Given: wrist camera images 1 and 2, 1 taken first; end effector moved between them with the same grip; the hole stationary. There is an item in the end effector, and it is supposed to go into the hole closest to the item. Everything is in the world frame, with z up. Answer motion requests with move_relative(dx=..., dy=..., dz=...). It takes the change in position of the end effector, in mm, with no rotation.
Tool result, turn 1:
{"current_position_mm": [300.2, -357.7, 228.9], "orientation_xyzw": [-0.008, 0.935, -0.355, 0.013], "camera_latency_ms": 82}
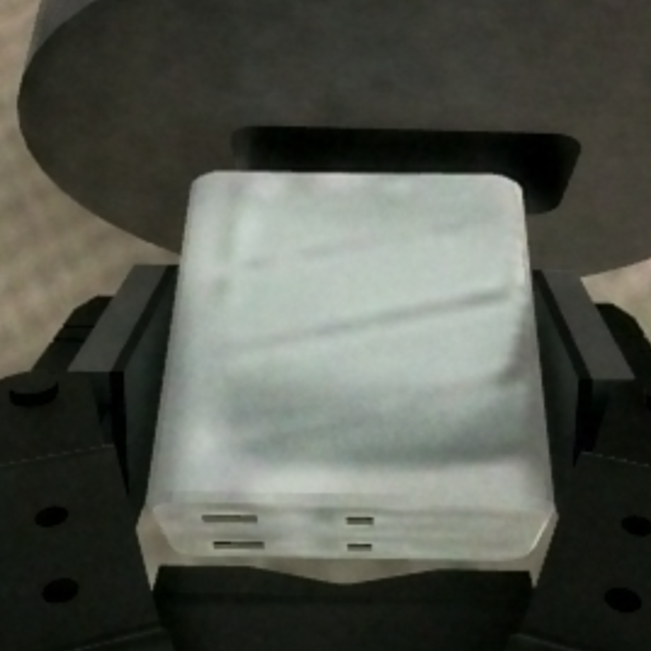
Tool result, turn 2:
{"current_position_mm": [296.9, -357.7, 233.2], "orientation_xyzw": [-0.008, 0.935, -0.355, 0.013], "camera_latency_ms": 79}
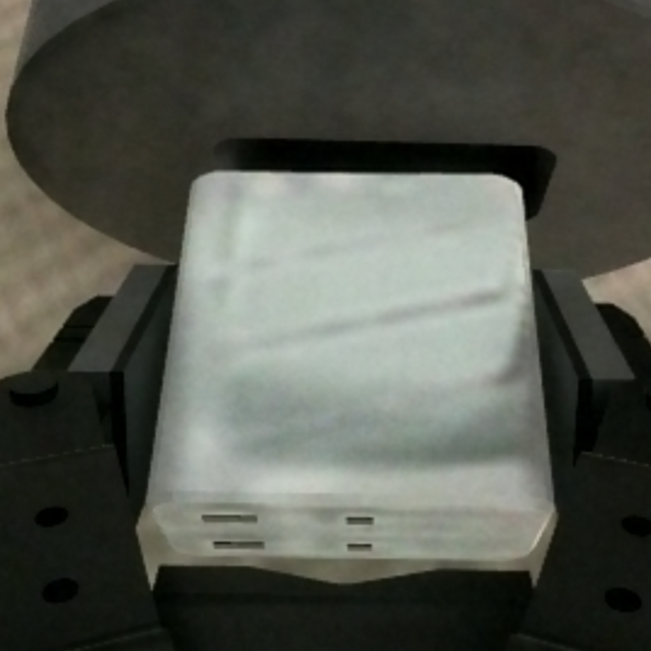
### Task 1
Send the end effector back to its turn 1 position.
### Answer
move_relative(dx=3.3, dy=0.0, dz=-4.3)
